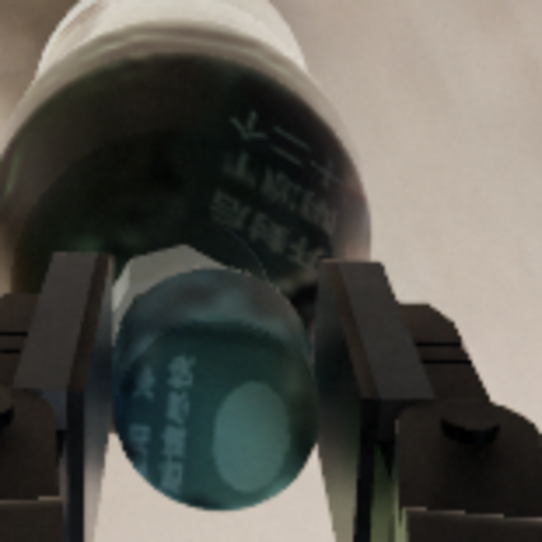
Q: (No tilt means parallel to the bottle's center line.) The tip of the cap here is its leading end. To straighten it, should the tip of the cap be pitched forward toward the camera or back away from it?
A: The tip should be pitched back away from the camera.

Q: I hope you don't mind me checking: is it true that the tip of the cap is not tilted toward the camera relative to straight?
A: No

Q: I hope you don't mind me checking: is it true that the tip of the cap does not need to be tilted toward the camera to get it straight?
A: Yes

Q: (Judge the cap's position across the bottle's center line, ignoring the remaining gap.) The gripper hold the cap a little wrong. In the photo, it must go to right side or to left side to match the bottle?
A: Left side

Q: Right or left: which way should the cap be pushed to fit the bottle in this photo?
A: It should be pushed to the left.

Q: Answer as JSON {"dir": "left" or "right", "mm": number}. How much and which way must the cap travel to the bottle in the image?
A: {"dir": "left", "mm": 5}

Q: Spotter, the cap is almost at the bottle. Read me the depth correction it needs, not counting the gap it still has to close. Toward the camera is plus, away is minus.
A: -3 mm

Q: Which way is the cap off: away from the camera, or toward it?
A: toward
